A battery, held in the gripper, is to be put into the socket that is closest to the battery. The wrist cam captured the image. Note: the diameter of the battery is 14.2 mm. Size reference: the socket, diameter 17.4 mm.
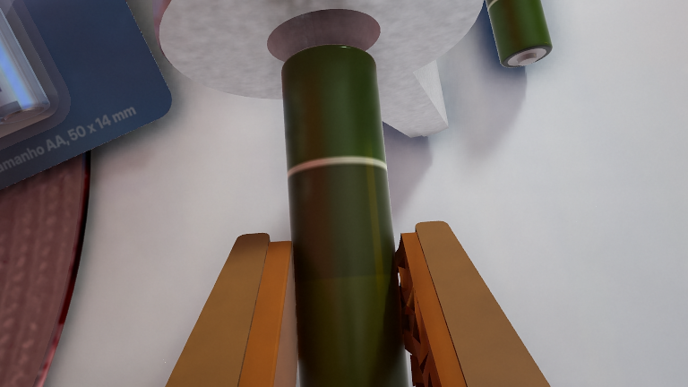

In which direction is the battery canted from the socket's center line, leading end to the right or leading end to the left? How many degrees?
right, 4 degrees

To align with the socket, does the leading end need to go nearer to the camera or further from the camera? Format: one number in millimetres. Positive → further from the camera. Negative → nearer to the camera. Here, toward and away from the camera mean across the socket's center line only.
1

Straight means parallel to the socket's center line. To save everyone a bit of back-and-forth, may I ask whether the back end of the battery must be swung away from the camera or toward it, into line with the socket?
Away

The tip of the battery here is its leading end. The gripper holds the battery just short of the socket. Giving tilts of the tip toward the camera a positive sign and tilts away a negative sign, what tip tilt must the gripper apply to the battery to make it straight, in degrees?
+3°

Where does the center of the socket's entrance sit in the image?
(324, 40)

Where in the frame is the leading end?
(327, 57)

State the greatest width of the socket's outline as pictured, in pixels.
114 px

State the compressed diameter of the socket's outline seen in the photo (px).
55 px

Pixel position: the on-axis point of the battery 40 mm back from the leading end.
(350, 333)

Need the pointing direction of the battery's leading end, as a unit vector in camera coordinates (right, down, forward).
[-0.08, -0.97, 0.22]

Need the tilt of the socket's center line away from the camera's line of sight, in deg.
63 degrees

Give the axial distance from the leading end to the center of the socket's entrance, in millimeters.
3 mm

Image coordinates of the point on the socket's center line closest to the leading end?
(327, 59)

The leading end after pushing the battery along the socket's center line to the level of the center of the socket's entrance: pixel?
(324, 38)
